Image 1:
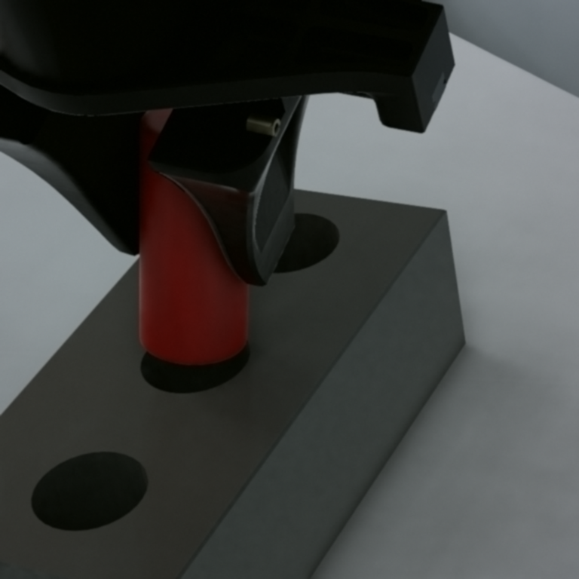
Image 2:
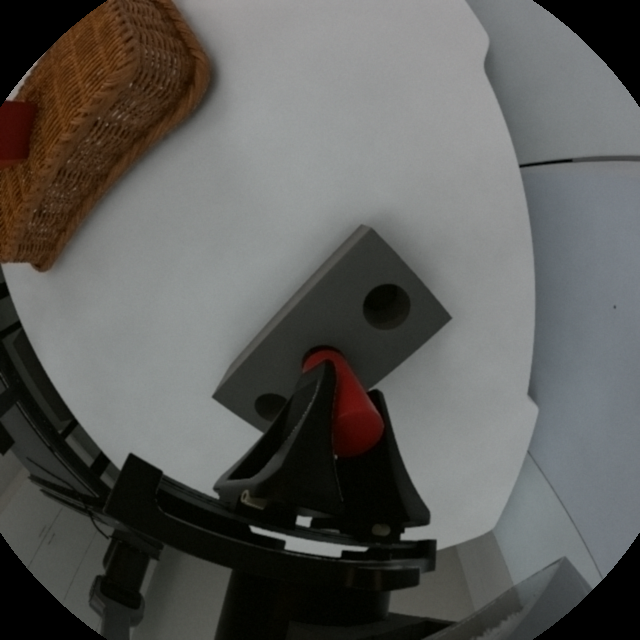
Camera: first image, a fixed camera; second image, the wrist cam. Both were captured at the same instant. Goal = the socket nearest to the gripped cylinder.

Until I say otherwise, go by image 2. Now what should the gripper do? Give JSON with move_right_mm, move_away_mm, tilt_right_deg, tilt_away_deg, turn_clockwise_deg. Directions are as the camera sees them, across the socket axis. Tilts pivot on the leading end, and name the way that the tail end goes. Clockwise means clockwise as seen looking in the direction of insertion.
{"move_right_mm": -0.5, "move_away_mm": -0.2, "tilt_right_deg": -13, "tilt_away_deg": 5, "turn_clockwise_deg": 0}
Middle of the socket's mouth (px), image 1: (195, 358)
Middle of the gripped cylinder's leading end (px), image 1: (193, 341)
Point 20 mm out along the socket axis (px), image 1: (180, 294)
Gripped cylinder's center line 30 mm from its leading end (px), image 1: (194, 233)
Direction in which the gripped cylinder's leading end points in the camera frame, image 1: [-0.03, 0.89, 0.45]
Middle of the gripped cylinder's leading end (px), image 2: (324, 370)
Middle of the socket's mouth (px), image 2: (324, 364)
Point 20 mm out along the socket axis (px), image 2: (323, 384)
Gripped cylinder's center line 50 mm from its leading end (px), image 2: (347, 421)
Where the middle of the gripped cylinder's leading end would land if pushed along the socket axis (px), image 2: (324, 365)
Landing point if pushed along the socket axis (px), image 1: (197, 358)
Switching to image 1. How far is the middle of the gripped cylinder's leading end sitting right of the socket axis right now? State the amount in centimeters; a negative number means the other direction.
0.05
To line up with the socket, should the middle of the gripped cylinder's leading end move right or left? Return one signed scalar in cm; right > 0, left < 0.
-0.05
